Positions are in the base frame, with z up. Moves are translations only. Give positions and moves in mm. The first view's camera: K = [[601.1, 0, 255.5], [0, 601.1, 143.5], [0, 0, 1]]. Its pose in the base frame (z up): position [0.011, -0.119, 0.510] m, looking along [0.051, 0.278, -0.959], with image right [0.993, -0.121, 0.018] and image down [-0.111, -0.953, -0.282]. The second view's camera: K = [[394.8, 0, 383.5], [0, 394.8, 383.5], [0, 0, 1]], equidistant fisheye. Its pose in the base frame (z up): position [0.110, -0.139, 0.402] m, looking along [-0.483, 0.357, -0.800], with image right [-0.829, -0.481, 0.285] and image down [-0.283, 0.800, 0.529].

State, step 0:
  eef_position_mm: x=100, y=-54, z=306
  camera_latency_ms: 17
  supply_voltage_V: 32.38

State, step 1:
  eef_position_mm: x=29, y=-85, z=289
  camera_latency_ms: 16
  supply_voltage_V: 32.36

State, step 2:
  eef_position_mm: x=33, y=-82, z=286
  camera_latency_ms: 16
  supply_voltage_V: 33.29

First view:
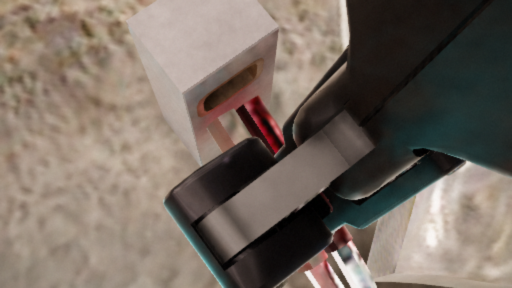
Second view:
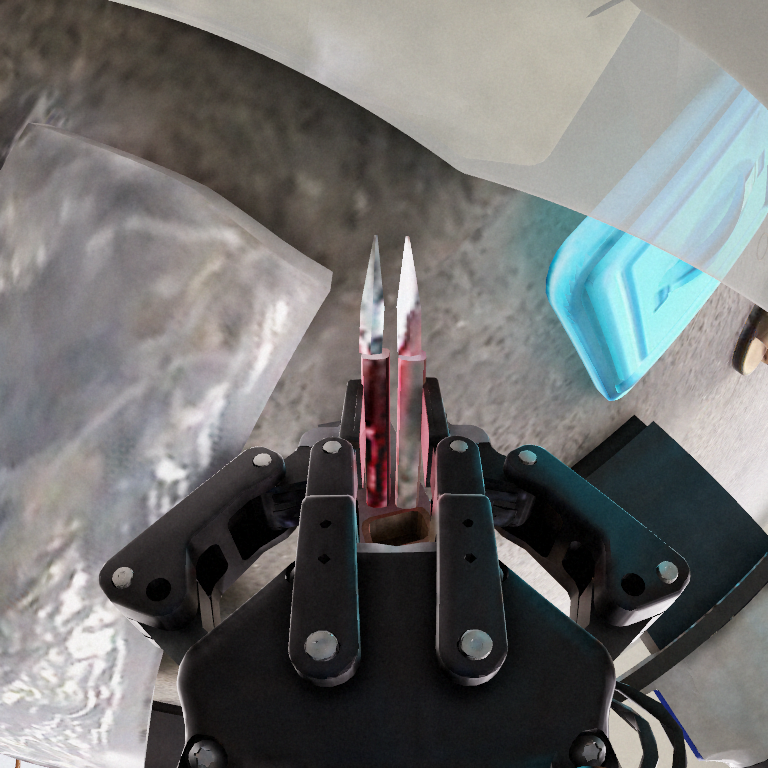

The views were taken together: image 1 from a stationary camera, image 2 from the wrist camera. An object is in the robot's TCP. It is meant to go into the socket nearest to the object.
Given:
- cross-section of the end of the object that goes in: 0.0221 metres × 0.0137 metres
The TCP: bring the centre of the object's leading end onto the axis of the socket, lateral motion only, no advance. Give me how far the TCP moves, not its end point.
x=2, y=1, z=14

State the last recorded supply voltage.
33.29 V

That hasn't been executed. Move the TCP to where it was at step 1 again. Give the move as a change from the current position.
x=-4, y=-3, z=3
